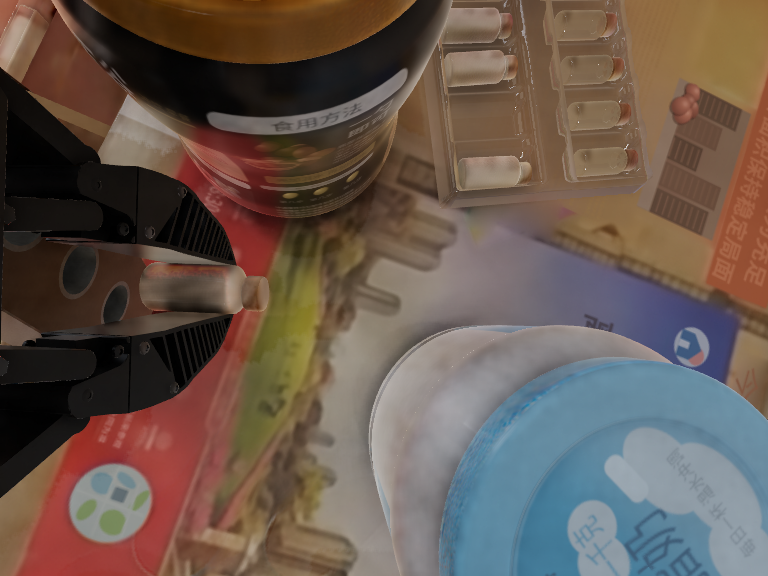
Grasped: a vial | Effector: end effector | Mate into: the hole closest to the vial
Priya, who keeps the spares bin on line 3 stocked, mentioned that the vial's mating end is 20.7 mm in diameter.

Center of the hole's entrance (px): (80, 269)
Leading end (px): (152, 286)
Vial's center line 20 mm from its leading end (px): (197, 288)
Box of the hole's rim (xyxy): [62, 244, 96, 294]
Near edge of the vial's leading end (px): (137, 283)
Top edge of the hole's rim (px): (88, 244)
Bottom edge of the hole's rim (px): (72, 294)
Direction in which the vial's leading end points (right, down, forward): [-1.00, -0.04, 0.07]
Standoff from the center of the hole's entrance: 29 mm
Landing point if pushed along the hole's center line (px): (80, 269)
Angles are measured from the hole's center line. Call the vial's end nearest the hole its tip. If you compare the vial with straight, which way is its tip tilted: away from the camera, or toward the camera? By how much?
Away from the camera, 12 degrees
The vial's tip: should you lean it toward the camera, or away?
toward
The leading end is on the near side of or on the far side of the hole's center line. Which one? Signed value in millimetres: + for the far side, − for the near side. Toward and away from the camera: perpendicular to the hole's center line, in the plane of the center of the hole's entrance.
0
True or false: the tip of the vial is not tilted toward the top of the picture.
True
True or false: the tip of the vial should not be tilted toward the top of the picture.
False
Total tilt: 15°
